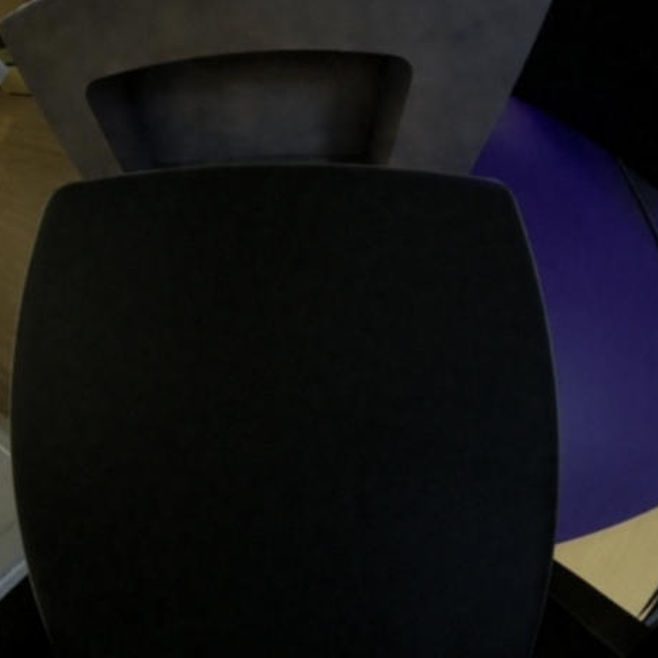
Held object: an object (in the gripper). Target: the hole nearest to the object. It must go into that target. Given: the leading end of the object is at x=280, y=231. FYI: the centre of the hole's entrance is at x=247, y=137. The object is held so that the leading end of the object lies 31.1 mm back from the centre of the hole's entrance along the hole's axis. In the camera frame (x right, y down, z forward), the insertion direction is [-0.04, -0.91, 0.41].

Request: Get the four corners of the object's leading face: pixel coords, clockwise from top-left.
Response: x=54, y=178, x=506, y=174, x=416, y=272, x=147, y=276
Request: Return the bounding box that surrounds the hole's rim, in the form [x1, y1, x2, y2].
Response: [79, 58, 417, 207]
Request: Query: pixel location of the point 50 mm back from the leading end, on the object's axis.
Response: x=286, y=506
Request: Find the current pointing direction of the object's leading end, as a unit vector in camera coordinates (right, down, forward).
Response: [-0.04, -0.95, 0.31]
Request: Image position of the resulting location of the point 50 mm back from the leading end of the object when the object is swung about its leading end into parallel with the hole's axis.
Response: x=286, y=516
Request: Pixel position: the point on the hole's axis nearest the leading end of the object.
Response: x=237, y=237
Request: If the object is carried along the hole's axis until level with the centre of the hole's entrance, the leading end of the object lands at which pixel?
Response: x=281, y=132
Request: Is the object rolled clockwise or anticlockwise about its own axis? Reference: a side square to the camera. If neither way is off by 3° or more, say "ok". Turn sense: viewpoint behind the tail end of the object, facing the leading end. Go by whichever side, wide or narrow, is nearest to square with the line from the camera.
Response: ok
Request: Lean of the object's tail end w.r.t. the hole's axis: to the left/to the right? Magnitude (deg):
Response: Right, 1°
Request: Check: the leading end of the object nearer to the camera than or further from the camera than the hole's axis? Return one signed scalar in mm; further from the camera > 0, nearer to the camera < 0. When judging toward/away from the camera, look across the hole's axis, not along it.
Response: -2.4
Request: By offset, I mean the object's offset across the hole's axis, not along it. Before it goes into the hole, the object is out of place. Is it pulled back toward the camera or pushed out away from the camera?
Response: Pulled back
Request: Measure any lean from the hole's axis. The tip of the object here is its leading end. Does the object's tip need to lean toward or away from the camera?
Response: It needs to lean away from the camera.
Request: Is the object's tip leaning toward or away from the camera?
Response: It's leaning toward the camera.
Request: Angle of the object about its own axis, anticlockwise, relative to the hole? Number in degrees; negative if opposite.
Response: -2
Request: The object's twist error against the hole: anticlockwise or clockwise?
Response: The twist error is clockwise.
